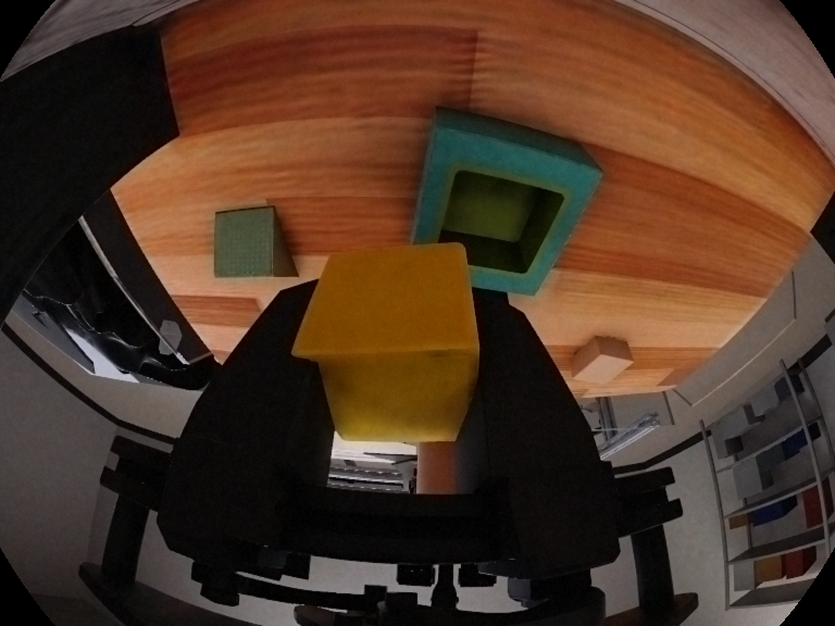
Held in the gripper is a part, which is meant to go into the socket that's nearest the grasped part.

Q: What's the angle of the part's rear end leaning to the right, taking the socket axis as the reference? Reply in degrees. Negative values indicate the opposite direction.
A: +1
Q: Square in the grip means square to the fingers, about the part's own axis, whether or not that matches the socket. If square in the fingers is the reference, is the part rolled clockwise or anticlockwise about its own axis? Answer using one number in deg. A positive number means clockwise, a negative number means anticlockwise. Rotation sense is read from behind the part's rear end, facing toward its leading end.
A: -11
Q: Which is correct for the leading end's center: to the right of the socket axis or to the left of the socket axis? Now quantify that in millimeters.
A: 26.0 mm left
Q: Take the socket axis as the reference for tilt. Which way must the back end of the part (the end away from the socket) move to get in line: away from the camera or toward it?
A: Away from the camera
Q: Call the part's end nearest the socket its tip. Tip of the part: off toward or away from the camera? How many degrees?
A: Away, 8°
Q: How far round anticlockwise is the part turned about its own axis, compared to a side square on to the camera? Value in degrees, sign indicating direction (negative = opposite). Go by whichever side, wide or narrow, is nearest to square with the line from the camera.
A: +12
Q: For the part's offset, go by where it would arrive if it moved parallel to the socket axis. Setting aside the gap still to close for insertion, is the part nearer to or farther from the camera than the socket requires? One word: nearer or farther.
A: nearer
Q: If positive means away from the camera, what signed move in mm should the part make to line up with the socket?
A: +4.9 mm
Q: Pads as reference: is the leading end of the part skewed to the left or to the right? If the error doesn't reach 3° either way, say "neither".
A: neither
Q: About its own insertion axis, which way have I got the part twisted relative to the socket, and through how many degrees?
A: Counterclockwise, through 16 degrees.
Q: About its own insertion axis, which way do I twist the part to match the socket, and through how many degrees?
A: Clockwise, through 16 degrees.
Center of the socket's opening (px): [496, 227]
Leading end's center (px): [403, 299]
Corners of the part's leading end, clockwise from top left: [327, 251], [464, 239], [466, 338], [358, 344]
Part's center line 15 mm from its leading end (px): [399, 347]
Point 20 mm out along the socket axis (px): [507, 273]
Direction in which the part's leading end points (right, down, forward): [0.03, -0.68, 0.73]
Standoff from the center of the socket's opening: 31.3 mm
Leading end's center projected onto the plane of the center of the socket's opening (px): [410, 220]
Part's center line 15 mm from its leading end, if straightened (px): [399, 354]
